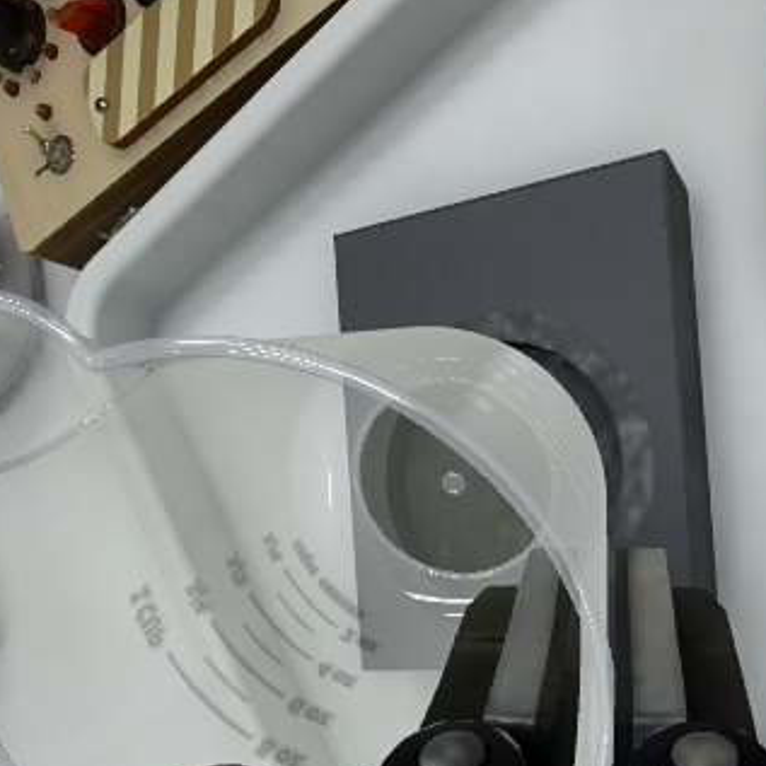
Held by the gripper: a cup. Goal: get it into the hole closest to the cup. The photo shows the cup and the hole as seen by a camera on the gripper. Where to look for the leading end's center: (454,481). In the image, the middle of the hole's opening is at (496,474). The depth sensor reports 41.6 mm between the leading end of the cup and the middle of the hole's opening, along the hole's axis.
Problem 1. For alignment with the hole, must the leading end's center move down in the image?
No

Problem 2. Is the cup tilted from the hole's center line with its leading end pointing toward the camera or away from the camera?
Away

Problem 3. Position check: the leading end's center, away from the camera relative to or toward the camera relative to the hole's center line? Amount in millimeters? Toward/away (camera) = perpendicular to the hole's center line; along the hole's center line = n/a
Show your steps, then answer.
Leading end at (454,481), hole at (496,474)
Gap along the axis ≈ 41.6 mm
Pushed straight in, it lands at (532,489)
Its miss has a component of 37.1 px toward the camera
Scale that way ≈ 3.31 px/mm
Offset = 37.1 / 3.31 = 11.2 mm
So: Toward, 11.2 mm
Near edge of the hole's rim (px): (622,488)
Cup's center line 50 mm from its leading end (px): (372,575)
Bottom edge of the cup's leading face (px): (452,597)
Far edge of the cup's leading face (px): (331,479)
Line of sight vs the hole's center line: 27°
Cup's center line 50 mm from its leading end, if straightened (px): (294,466)
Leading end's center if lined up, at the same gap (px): (412,464)
